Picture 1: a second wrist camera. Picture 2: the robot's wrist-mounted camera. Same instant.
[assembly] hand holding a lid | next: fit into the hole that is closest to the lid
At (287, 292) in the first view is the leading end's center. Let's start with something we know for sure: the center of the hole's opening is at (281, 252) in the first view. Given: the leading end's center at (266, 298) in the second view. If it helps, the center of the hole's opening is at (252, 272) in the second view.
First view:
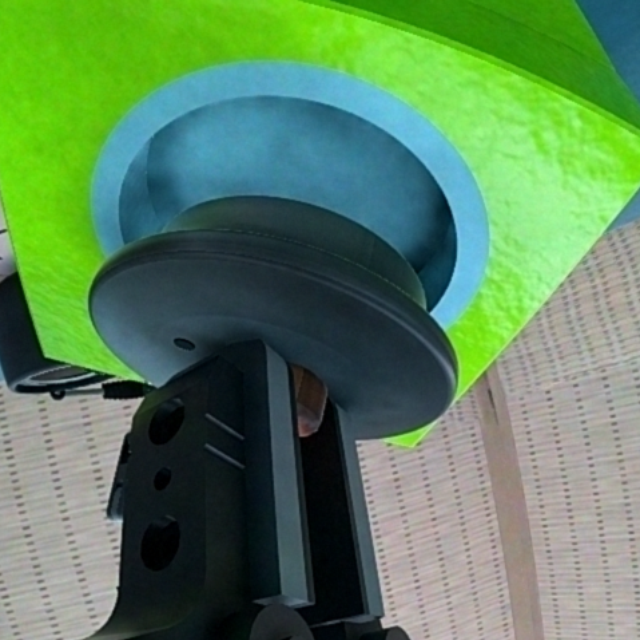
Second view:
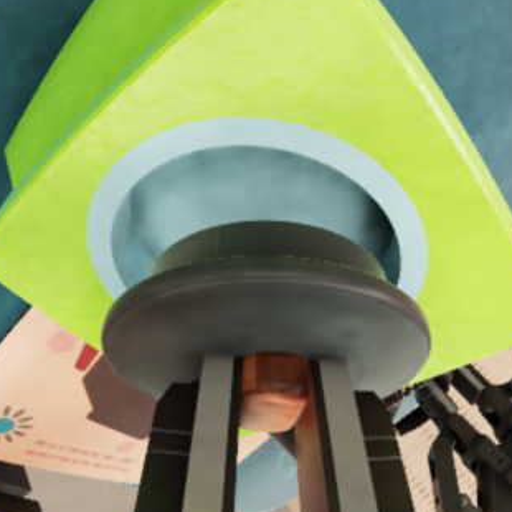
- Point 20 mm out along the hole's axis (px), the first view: (259, 338)
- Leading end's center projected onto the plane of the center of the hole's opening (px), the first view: (293, 265)

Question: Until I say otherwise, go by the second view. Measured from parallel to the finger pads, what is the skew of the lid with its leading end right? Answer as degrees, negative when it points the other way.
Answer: -1
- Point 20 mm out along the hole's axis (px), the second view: (241, 348)
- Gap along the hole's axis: 7.0 mm
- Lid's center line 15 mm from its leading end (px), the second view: (265, 365)

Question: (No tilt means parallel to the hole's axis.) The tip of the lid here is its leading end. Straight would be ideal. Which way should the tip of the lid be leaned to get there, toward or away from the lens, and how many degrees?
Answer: Away from the lens, 8°

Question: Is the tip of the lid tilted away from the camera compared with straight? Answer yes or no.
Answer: no
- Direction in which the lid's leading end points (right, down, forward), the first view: [0.21, -0.89, 0.40]
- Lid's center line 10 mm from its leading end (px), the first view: (273, 340)

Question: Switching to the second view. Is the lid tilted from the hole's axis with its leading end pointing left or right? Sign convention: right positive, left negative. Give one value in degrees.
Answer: -5

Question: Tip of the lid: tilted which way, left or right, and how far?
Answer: 5° to the left
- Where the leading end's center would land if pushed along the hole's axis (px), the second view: (269, 273)

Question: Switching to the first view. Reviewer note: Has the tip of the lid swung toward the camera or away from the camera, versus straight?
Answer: The tip has swung 10° toward the camera.

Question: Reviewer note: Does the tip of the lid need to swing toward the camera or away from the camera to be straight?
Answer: The tip needs to swing 10° away from the camera.
